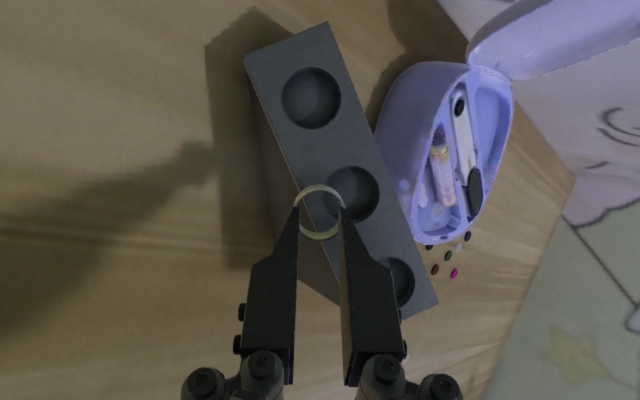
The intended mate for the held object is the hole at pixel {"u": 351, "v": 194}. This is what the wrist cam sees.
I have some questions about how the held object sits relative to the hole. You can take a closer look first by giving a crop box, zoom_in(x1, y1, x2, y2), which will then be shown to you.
zoom_in(230, 90, 440, 300)
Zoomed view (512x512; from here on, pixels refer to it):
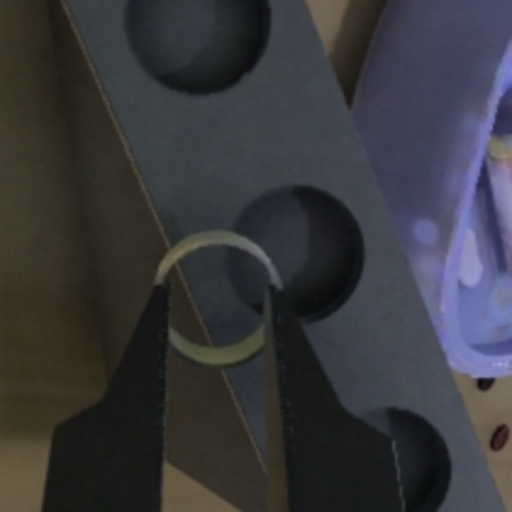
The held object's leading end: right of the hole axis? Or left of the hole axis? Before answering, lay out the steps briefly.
Leading end at x=215, y=292, hole at x=295, y=255
Gap along the axis ≈ 9.2 mm
Pushed straight in, it lands at x=209, y=284
Its miss has a component of 85.5 px left
Scale that way ≈ 5.93 px/mm
Offset = 85.5 / 5.93 = 14.4 mm
=> Left
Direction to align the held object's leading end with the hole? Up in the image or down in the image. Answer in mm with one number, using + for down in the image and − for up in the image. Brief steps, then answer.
Leading end at x=215, y=292, hole at x=295, y=255
Gap along the axis ≈ 9.2 mm
Pushed straight in, it lands at x=209, y=284
Its miss has a component of 27.1 px down in the image
Scale that way ≈ 5.94 px/mm
Offset = 27.1 / 5.94 = 4.6 mm
=> -4.6
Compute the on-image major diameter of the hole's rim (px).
142
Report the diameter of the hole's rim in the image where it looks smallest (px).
138
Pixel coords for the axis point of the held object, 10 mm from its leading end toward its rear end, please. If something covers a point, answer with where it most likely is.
x=218, y=303
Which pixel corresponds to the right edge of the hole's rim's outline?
x=365, y=254
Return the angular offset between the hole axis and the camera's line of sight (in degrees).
13
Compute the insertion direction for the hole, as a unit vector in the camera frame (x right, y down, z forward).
[-0.11, -0.12, 0.99]
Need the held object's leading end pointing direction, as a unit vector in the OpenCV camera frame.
[-0.04, -0.14, 0.99]
